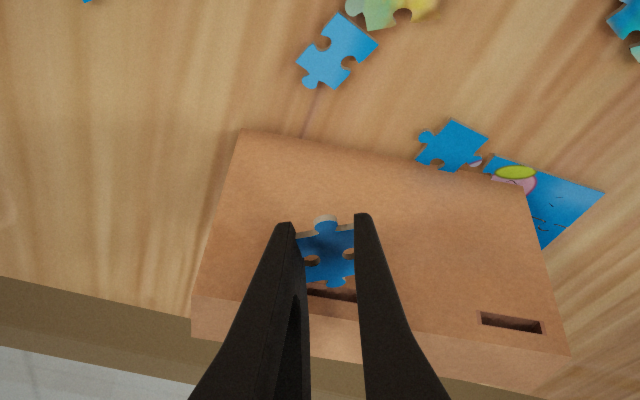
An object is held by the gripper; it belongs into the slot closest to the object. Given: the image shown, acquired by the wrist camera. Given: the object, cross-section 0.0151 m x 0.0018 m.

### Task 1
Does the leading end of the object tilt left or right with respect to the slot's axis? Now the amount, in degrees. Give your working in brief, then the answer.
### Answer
Leading end at (335, 284)
30 mm back along its center line: (324, 217)
If it were straight, that would be at (364, 209)
The difference has a component of 33.6 px left
At about 4.64 px/mm, that's 33.6 / 4.64 = 7.2 mm
Its tail end leans asin(7.2 / 30) = 14° that way, so its leading end points right
Final answer: 14 degrees right
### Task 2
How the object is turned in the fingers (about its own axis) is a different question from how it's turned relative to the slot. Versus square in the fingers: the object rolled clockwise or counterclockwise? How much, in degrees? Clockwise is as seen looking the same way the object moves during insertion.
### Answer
7 degrees counterclockwise
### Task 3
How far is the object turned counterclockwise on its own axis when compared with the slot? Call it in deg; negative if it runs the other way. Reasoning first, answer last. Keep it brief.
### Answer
Across its leading end, its midline runs from (326, 285) to (345, 282)
Matched to the slot, that would run from (326, 284) to (345, 284)
So it's rolled about 12° counterclockwise
Final answer: 12
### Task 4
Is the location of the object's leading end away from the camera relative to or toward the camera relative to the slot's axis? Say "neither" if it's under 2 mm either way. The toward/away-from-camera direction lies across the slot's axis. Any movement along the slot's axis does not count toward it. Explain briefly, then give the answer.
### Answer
Leading end at (335, 284), slot at (331, 292)
Gap along the axis ≈ 3.9 mm
Pushed straight in, it lands at (332, 292)
Its miss has a component of 0.4 px away from the camera
Scale that way ≈ 3.14 px/mm
Offset = 0.4 / 3.14 = 0.1 mm
Final answer: neither
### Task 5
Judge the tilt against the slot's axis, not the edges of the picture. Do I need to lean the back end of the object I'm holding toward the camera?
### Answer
No.
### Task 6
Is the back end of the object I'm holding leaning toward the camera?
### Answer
Yes.
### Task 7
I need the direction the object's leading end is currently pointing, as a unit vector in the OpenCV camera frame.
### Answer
[0.10, 0.61, 0.79]
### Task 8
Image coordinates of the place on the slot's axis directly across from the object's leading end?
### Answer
(334, 284)
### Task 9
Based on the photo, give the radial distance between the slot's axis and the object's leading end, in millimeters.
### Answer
0.4
